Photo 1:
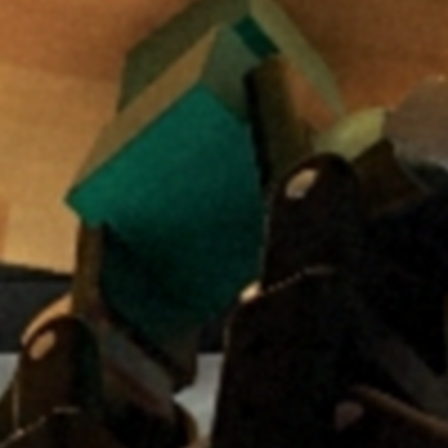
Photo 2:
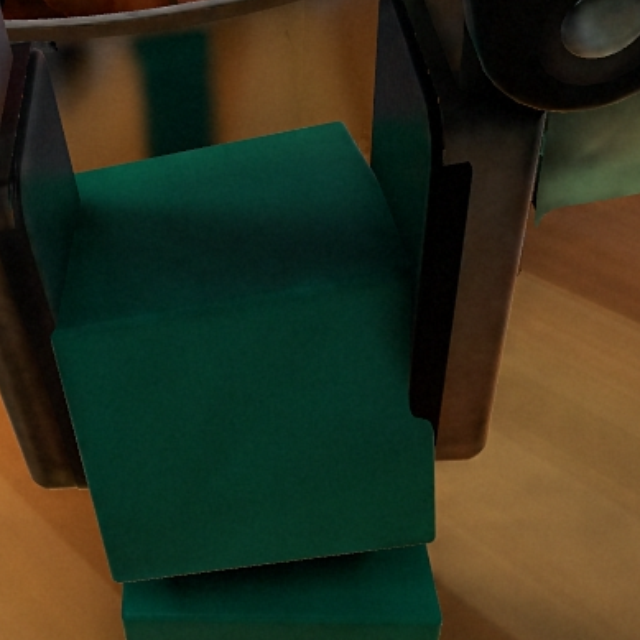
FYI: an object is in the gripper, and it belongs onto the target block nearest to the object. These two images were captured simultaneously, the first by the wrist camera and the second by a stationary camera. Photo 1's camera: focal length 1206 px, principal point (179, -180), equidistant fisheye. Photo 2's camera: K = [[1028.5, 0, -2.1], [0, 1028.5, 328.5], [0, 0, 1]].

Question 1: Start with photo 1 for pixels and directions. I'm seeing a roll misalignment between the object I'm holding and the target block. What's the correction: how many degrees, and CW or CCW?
7° CW
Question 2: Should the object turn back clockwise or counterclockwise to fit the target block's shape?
clockwise
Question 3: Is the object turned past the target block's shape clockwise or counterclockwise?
counterclockwise
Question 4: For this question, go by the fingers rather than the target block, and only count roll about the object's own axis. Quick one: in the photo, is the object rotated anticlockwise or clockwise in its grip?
It's rotated anticlockwise in its grip.
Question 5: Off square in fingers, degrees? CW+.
-6°
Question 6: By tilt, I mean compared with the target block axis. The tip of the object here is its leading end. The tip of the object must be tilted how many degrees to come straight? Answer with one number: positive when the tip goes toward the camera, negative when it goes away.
+3°
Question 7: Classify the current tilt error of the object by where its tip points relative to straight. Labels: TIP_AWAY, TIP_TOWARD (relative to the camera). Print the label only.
TIP_AWAY
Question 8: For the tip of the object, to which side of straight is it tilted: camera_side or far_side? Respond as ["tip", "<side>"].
["tip", "far_side"]
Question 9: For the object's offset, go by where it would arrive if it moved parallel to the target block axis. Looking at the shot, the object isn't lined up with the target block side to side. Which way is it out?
Left
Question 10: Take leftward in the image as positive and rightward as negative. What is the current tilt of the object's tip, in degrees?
-7°
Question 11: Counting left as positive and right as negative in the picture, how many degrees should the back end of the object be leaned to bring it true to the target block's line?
-7°
